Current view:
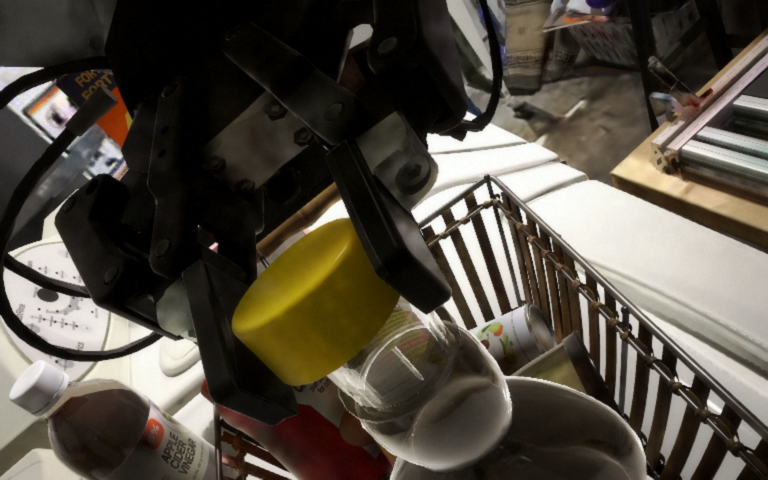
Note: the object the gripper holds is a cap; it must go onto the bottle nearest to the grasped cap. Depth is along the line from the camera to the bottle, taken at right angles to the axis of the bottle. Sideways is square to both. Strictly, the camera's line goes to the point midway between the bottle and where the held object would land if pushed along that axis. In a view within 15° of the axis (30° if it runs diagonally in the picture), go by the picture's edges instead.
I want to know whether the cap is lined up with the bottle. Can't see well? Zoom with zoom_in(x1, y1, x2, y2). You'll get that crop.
zoom_in(240, 210, 510, 480)
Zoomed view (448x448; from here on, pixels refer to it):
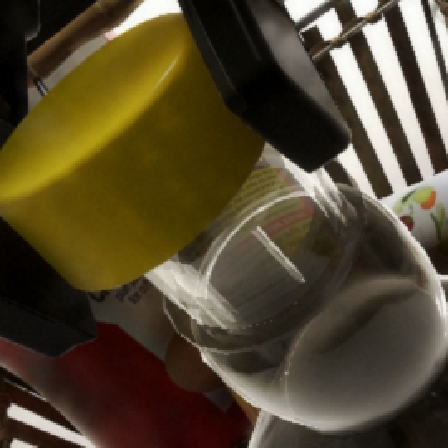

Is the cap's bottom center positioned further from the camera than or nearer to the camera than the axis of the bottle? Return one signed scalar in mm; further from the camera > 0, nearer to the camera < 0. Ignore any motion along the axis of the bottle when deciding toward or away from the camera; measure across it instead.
-6.3

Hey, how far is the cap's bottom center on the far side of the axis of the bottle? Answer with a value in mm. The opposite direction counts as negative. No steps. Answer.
-6.3

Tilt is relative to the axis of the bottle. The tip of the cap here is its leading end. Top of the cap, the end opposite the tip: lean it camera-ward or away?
Camera-ward

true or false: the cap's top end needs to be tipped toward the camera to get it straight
true
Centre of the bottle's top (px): [203, 185]
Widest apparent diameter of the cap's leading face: 267 px
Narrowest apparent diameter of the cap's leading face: 103 px
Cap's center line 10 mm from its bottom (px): [116, 134]
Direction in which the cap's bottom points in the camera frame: [0.61, 0.72, 0.33]
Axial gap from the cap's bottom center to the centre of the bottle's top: 8.9 mm
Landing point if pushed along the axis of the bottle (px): [203, 225]
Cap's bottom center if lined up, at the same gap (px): [168, 147]
